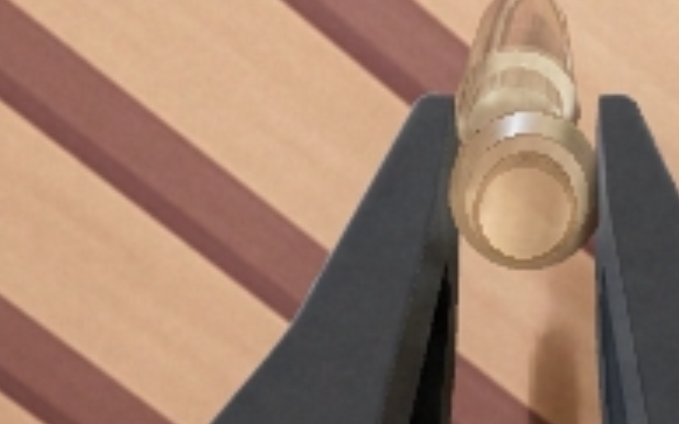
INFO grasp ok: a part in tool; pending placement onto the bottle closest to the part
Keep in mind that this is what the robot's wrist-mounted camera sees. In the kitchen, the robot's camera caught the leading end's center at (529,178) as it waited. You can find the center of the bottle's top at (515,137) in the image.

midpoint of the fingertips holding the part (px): (527,132)
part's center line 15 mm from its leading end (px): (527,193)
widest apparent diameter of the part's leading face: 141 px
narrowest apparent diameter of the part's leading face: 138 px
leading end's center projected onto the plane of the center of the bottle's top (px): (530,172)
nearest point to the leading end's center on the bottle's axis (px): (514,142)
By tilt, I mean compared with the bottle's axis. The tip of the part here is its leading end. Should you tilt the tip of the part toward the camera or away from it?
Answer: toward
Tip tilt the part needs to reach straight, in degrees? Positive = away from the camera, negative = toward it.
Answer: -11.3°
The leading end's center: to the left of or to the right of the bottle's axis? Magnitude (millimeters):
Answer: 1.8 mm right
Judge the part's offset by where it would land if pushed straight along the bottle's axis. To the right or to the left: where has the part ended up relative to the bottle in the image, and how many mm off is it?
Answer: To the right, 1.8 mm
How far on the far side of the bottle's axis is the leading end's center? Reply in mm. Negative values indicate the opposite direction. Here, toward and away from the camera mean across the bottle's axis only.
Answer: +3.5
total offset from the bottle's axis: 3.9 mm
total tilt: 11.4°
